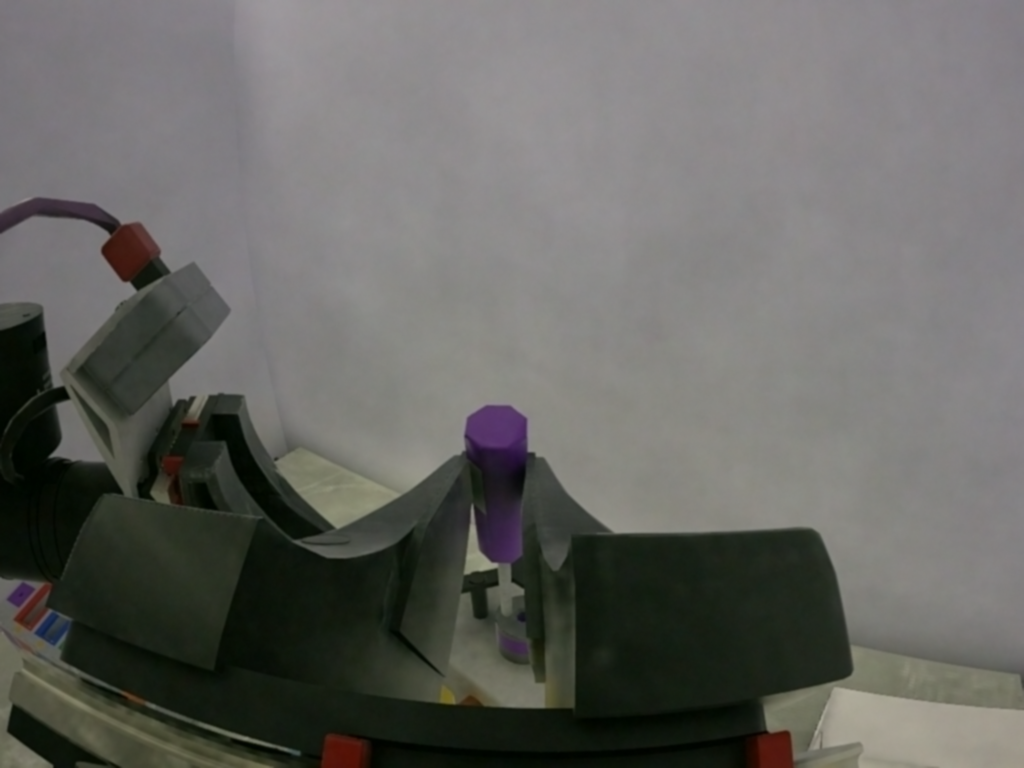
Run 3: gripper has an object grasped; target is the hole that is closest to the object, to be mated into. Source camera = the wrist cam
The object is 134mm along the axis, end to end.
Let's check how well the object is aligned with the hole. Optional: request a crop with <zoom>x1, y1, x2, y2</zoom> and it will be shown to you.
<zoom>470, 550, 570, 650</zoom>
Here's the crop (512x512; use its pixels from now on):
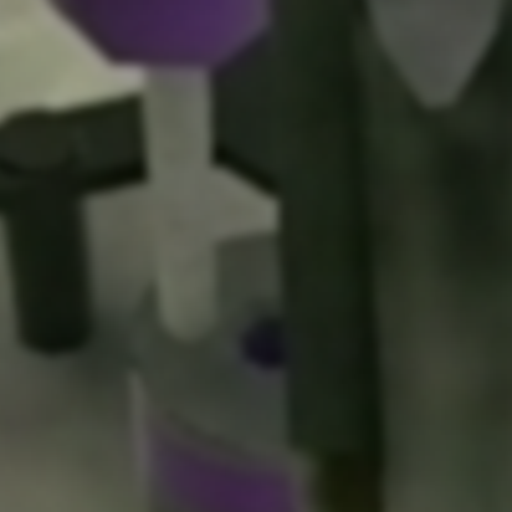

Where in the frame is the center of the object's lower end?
(189,329)

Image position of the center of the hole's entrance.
(277,334)

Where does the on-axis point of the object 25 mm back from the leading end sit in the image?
(183,224)

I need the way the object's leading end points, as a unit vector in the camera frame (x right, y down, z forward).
[0.01, 0.75, 0.67]

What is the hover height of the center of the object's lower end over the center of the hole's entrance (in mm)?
2

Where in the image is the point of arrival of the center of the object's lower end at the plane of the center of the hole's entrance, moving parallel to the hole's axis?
(190,343)

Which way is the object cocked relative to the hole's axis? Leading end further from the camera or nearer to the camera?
further

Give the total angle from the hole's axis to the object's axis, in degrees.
18
